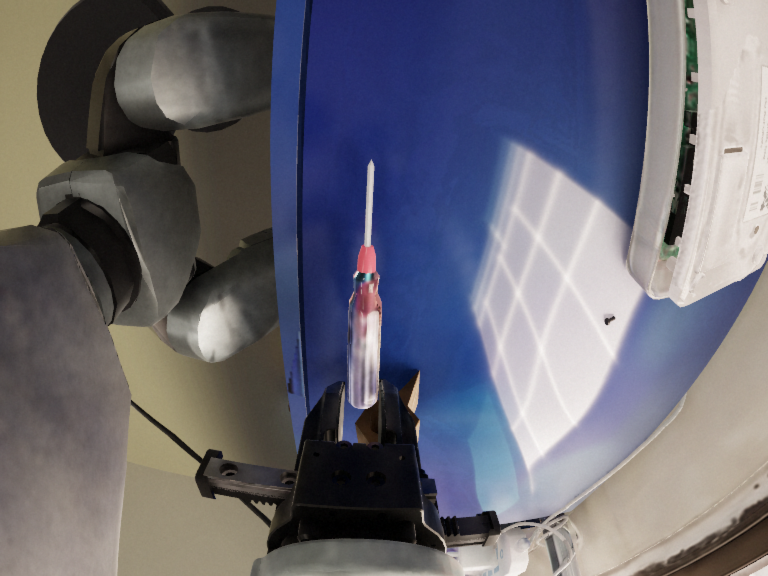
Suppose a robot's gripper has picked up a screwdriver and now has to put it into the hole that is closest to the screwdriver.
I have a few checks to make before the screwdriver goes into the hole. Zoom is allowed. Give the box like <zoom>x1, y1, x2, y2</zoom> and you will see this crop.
<zoom>290, 290, 470, 470</zoom>
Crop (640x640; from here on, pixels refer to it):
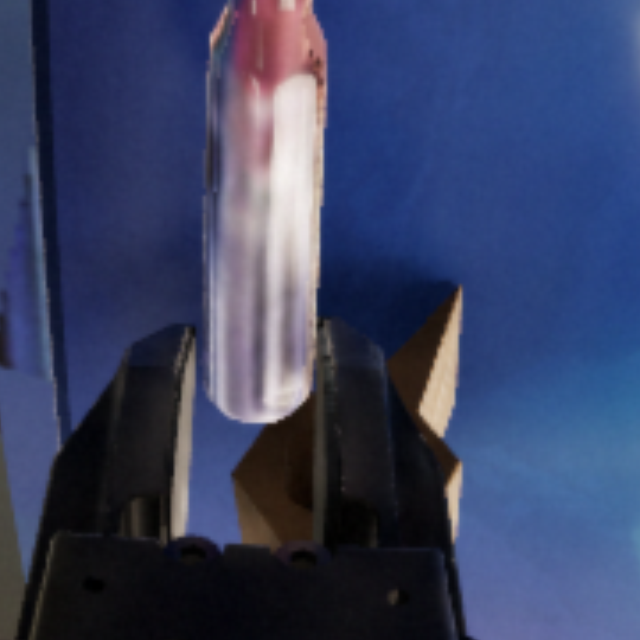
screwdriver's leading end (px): (256, 400)
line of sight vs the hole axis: 34°
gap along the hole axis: 13 mm

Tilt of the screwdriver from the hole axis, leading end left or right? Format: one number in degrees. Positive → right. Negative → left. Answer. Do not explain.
-5

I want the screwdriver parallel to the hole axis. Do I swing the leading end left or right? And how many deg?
right, 5°
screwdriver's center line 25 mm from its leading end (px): (260, 271)

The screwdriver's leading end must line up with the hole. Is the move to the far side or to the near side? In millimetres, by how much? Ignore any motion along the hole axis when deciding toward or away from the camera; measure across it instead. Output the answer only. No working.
near side, 5 mm
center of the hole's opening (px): (346, 467)

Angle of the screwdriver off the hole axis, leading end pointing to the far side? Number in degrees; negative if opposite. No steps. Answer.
-12

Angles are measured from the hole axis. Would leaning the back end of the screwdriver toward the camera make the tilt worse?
No
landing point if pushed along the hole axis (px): (262, 448)
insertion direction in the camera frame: [0.03, 0.82, 0.57]
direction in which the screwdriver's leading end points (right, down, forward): [-0.05, 0.92, 0.39]
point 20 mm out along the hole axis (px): (344, 393)
